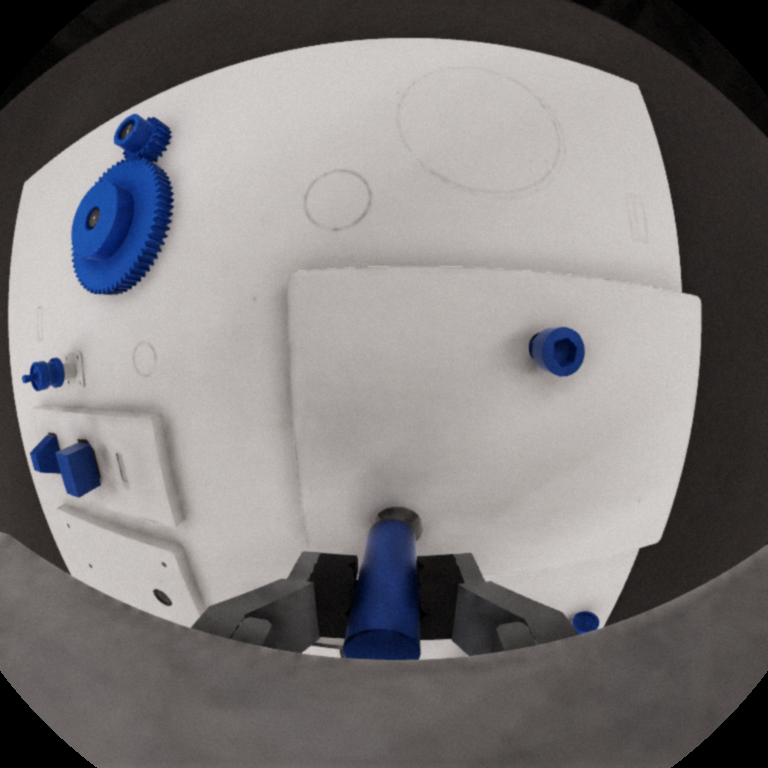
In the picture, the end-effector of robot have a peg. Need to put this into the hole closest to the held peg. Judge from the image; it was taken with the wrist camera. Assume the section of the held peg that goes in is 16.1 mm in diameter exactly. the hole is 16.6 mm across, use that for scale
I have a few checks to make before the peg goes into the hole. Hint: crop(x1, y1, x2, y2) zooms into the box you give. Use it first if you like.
crop(260, 460, 530, 730)
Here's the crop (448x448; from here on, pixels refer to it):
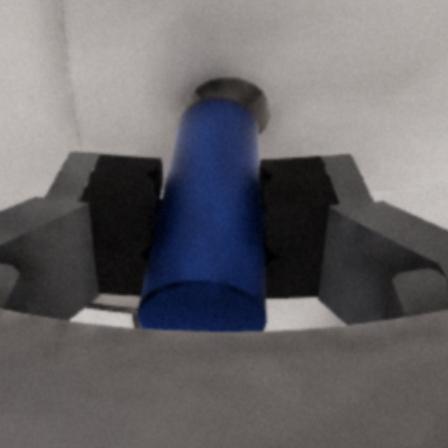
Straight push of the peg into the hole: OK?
No. Swing the peg's rear end 5.2° away from the viewer, pivoting on its leading end. Move the peg 2 mm to the right and 3 mm toward the viewer. Then guide it straight in.
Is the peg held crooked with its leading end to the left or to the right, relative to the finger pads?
Right
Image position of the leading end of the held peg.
[218, 130]
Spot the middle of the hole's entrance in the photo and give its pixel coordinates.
[227, 113]
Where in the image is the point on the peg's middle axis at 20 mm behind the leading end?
[213, 188]
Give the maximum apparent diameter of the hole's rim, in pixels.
84 px
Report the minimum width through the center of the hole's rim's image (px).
67 px
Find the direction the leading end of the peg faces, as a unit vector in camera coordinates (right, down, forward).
[0.06, -0.07, 1.00]
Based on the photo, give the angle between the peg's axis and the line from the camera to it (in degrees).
30.9°
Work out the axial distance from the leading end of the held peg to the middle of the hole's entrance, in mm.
2 mm
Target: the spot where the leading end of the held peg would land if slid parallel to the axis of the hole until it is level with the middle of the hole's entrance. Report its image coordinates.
[218, 126]
